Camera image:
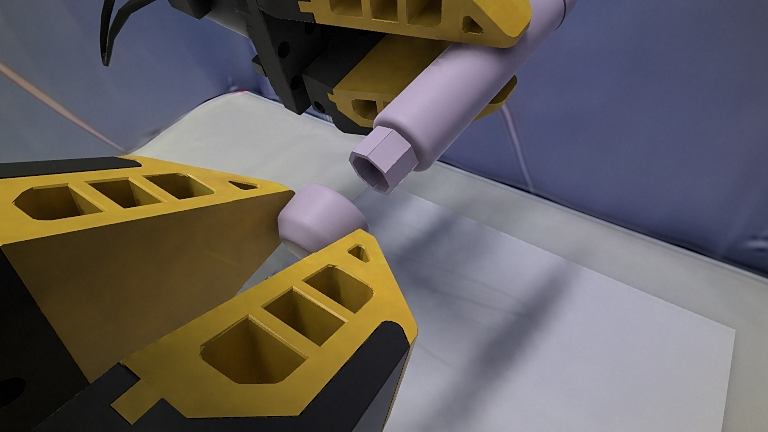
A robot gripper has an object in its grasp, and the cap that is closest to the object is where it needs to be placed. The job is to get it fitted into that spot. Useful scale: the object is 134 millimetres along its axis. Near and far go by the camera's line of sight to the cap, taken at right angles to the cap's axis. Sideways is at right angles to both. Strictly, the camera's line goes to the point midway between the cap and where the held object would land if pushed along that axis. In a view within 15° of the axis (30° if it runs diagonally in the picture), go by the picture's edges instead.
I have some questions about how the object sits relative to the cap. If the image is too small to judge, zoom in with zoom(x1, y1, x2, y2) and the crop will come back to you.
zoom(210, 10, 500, 300)
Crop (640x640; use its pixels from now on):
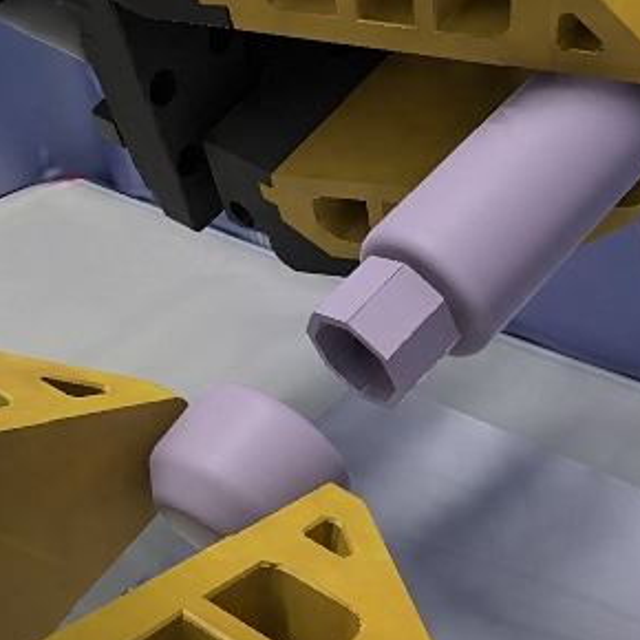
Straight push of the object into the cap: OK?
No. Swing the object's back end 6° left and 4° to the far side, pivoting on its leading end. Move the object 1 mm left and 2 mm to the near side. Then guide it straight in.
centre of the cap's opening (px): [282, 437]
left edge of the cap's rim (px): [220, 390]
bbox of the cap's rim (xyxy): [220, 384, 346, 486]
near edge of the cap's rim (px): [298, 415]
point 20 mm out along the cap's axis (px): [372, 320]
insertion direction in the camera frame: [-0.54, 0.76, -0.38]
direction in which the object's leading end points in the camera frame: [-0.64, 0.70, -0.32]
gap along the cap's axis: 15 mm
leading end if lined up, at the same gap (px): [349, 350]
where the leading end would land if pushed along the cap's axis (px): [288, 448]
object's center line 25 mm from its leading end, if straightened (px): [453, 233]
